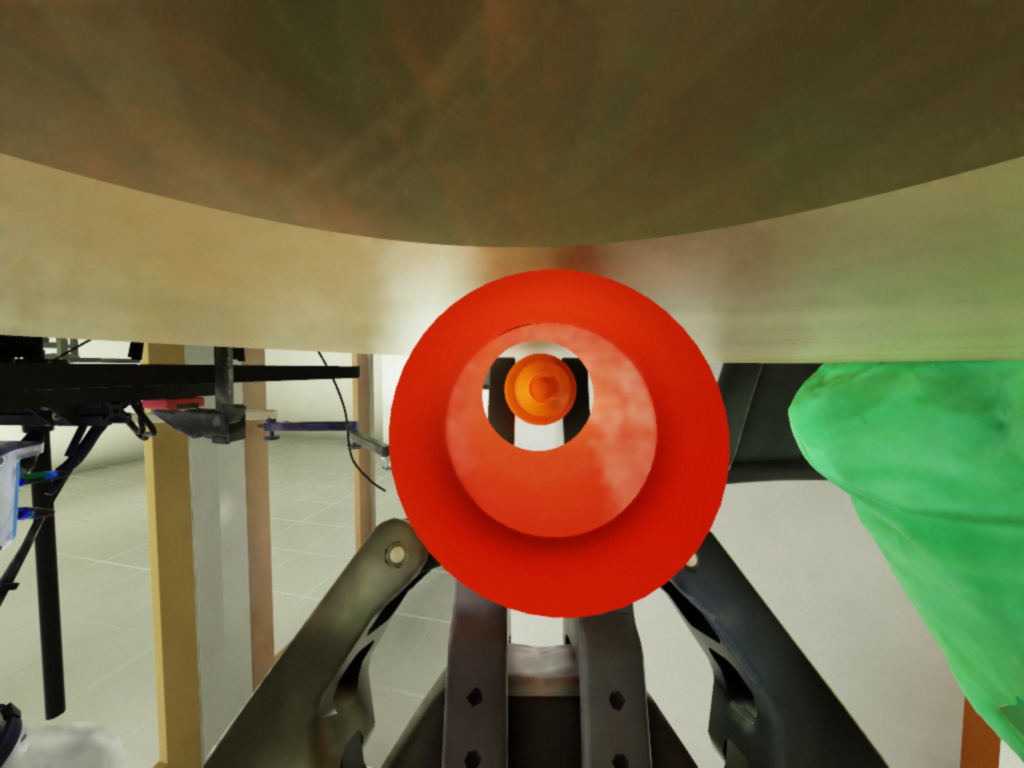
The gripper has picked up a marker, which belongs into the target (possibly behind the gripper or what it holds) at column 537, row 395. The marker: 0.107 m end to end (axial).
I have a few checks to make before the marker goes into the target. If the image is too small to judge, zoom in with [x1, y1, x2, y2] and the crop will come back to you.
[410, 240, 640, 470]
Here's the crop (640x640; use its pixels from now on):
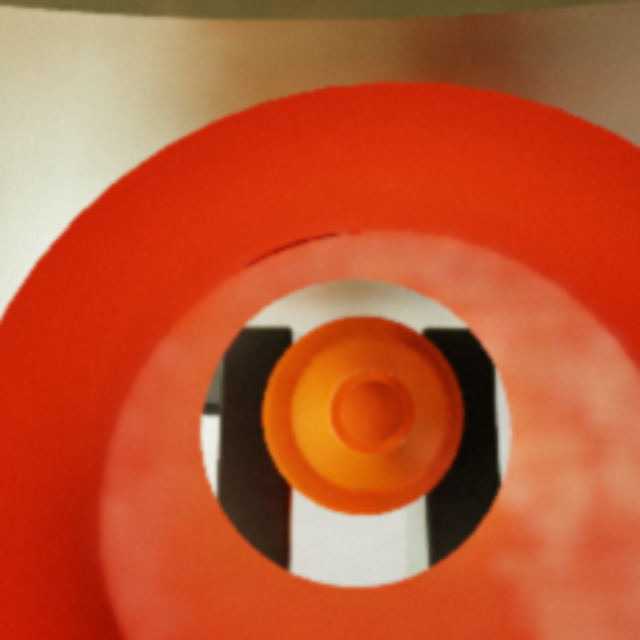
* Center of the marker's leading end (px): (376, 410)
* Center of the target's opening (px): (354, 433)
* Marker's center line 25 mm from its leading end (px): (359, 416)
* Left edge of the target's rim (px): (201, 433)
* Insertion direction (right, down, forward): [-0.05, 0.04, -1.00]
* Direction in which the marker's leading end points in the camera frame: [-0.03, -0.03, -1.00]
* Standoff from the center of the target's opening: 2.50 cm
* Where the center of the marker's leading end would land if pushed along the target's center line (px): (407, 442)
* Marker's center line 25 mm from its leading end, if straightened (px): (362, 397)
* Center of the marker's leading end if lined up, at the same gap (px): (344, 405)

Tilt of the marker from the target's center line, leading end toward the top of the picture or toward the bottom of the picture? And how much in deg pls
4 deg up

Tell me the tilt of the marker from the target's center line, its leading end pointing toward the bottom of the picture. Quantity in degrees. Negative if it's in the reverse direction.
-4

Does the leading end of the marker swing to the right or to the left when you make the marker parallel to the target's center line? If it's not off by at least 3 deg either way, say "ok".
ok

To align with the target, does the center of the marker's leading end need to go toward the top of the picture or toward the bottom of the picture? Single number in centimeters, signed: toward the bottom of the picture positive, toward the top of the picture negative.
-0.03
